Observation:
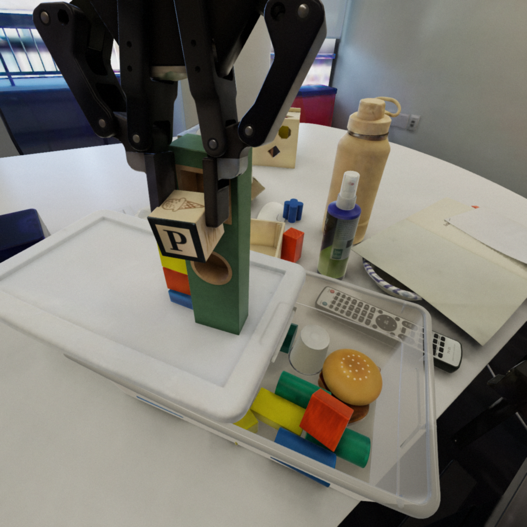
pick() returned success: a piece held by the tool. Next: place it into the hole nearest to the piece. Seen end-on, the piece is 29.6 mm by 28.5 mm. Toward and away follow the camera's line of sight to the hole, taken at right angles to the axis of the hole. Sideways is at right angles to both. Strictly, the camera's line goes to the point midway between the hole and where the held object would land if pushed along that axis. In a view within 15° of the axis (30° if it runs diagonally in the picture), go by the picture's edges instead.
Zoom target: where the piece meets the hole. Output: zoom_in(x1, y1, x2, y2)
zoom_in(150, 140, 280, 270)
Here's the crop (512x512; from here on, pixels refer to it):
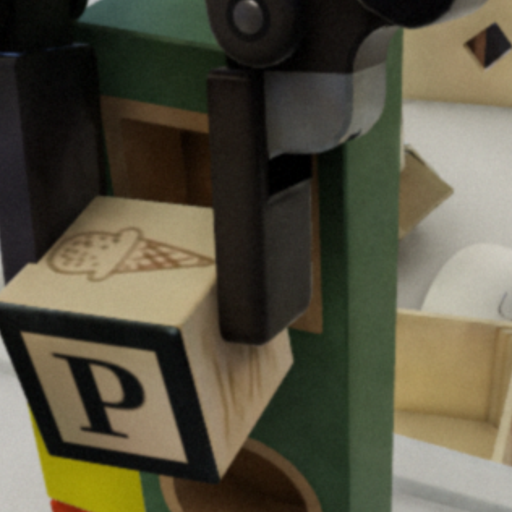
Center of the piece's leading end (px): (198, 280)
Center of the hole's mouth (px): (215, 219)
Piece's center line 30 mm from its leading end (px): (107, 394)
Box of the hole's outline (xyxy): [119, 116, 304, 315]
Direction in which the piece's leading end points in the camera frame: [0.29, -0.67, 0.68]
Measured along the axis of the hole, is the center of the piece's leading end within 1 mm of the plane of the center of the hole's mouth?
No
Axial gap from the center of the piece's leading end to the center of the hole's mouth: 1.32 cm
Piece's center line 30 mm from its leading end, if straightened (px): (102, 380)
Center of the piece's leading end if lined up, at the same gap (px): (178, 255)
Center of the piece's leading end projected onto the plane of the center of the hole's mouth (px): (234, 243)
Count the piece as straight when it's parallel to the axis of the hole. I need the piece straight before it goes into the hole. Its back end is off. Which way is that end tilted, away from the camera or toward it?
Away from the camera.
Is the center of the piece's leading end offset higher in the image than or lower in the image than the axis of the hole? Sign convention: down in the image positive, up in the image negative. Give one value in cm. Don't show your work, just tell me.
0.50
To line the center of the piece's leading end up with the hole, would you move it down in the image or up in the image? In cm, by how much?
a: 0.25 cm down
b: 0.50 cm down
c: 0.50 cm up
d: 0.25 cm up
c
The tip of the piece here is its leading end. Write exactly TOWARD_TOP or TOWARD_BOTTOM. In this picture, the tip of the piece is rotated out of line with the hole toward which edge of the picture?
TOWARD_TOP
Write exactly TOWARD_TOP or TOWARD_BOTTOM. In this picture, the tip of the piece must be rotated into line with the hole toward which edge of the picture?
TOWARD_BOTTOM
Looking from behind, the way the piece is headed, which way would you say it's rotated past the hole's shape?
Counterclockwise.
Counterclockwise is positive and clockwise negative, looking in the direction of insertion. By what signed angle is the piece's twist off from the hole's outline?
+5°
